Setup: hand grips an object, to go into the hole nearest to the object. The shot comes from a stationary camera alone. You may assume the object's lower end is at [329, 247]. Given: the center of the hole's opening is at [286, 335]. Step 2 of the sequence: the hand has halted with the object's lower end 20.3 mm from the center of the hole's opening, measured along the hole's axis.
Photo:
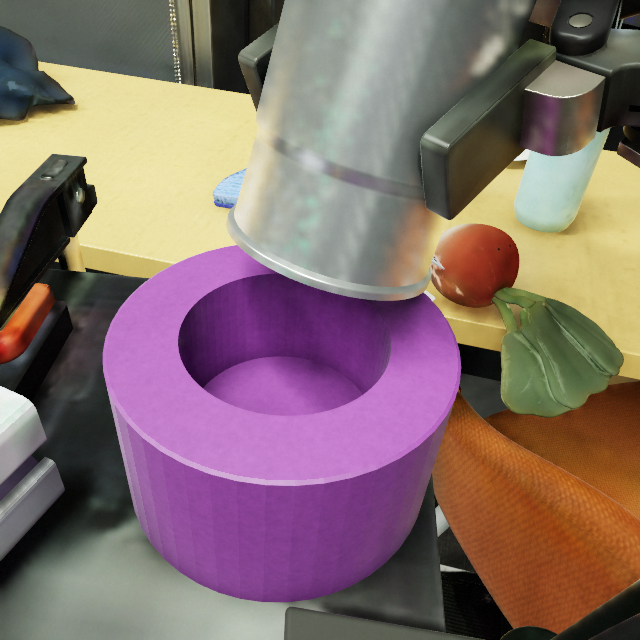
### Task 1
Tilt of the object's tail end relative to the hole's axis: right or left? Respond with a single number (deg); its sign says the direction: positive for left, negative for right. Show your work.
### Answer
Lower end at [329, 247]
50 mm back along its center line: [390, 57]
If it were straight, that would be at [348, 57]
The difference has a component of 45.3 px right
At about 4.34 px/mm, that's 45.3 / 4.34 = 10.4 mm
Its tail end leans asin(10.4 / 50) = 12° that way, so its lower end points left
Final answer: -12

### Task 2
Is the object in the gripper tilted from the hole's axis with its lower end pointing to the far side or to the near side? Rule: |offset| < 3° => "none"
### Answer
Near side

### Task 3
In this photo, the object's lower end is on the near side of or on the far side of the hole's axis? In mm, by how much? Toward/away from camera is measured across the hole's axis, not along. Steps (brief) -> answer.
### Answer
Lower end at [329, 247], hole at [286, 335]
Gap along the axis ≈ 20.3 mm
Pushed straight in, it lands at [324, 304]
Its miss has a component of 33.3 px to the far side
Scale that way ≈ 2.23 px/mm
Offset = 33.3 / 2.23 = 14.9 mm
Final answer: 14.9 mm to the far side

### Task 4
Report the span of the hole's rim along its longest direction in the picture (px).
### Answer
213

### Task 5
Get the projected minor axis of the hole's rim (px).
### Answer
141

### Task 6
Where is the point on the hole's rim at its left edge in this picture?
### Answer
[180, 327]

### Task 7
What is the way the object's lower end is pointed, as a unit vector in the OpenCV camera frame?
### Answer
[-0.28, 0.84, 0.46]

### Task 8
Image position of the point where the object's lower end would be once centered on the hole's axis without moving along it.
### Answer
[288, 275]
